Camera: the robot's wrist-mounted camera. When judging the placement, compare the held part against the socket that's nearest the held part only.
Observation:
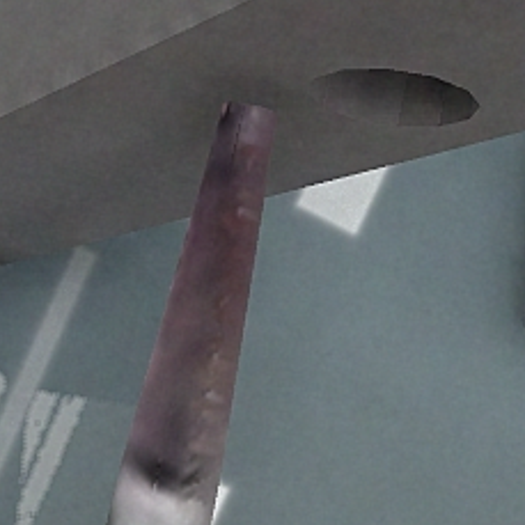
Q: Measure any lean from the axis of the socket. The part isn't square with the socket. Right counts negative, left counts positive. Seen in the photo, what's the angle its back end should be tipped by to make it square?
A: -2.2°
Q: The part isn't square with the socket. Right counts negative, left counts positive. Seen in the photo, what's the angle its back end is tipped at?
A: 2.2°
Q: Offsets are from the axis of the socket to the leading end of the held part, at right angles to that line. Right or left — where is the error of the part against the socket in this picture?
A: Left
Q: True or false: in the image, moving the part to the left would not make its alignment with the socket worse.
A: False
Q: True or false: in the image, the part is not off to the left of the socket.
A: False
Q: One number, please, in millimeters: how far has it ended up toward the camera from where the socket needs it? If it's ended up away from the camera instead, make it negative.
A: -1.4 mm
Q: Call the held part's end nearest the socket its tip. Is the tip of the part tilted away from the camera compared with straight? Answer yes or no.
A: no
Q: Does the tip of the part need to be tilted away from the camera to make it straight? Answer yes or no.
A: yes
